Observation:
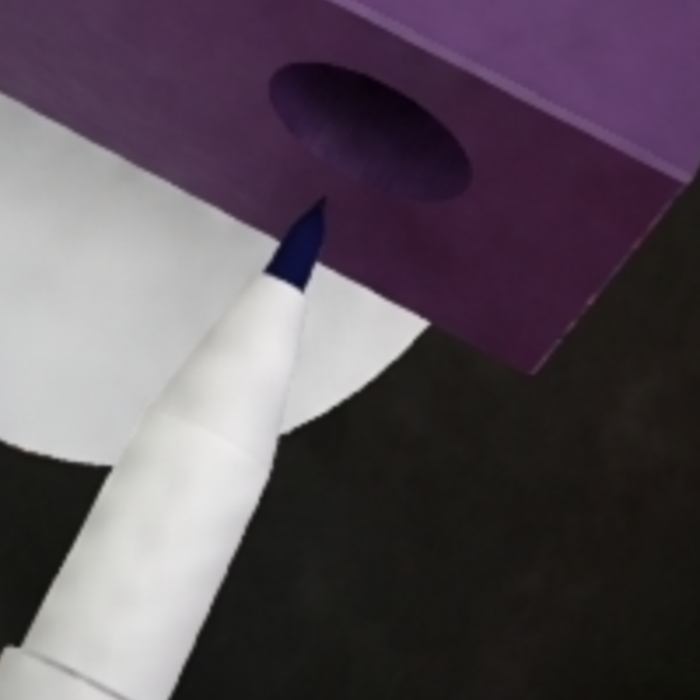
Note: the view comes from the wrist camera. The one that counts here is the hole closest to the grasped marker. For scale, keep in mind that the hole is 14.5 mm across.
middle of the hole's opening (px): (368, 133)
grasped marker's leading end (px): (326, 193)
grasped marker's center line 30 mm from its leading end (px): (116, 629)
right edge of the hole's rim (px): (468, 188)
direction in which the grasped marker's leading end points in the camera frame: [0.43, -0.82, 0.38]
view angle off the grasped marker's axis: 71.5°
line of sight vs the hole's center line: 64.1°
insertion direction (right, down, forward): [0.46, -0.76, 0.46]
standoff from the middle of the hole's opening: 3.9 mm
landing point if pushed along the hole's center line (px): (352, 146)
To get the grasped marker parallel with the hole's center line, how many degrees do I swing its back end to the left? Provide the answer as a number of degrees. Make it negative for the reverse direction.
3.0
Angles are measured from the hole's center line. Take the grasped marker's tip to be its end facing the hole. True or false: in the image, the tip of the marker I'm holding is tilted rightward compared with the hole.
False
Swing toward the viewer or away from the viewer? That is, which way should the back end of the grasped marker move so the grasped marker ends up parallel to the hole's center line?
toward
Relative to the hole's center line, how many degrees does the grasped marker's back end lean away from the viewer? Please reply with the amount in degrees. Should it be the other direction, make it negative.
5.2
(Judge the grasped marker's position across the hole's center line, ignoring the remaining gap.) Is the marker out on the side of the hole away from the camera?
Yes
